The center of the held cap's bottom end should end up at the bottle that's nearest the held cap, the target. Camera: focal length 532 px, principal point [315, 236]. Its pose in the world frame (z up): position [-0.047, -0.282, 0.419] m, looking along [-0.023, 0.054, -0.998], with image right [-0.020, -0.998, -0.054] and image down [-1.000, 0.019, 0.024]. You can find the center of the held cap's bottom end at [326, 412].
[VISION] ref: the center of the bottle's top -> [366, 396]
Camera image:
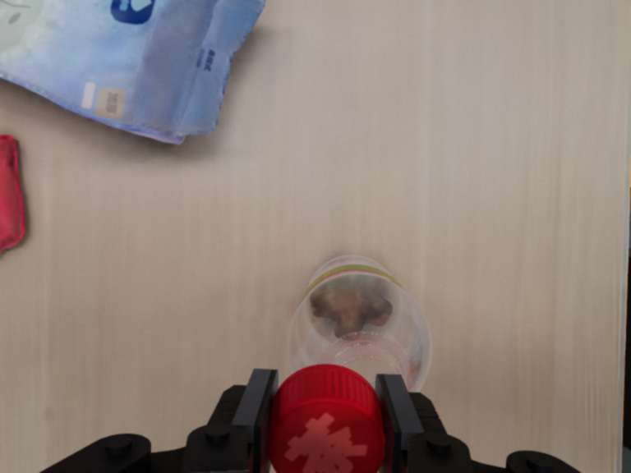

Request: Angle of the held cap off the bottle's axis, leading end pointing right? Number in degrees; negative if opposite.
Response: -1

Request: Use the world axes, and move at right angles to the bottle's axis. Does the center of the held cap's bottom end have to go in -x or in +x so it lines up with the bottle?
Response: -x

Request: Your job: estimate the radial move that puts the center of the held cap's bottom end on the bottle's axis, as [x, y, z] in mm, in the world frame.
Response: [-0.6, -11.6, 0.0]

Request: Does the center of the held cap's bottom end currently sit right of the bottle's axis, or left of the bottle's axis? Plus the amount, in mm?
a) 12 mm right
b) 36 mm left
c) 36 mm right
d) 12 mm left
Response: d

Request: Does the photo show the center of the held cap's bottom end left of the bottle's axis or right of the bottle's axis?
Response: left

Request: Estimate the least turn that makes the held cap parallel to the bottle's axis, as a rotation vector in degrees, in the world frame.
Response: [-1, 13, 0]

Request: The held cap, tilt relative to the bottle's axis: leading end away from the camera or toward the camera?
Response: toward

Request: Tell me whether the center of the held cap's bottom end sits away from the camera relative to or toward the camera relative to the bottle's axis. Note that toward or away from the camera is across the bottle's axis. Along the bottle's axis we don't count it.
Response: toward

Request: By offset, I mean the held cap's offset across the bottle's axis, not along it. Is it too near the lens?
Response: Yes

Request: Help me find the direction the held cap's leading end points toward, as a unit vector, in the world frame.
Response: [0.23, 0.02, -0.97]
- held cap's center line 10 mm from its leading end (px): [325, 435]
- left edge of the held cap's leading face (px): [272, 413]
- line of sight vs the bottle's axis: 18°
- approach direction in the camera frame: [0.05, -0.02, 1.00]
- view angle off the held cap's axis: 33°
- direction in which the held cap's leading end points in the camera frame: [0.03, -0.25, 0.97]
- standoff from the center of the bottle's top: 15 mm
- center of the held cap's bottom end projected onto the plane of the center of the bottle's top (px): [327, 394]
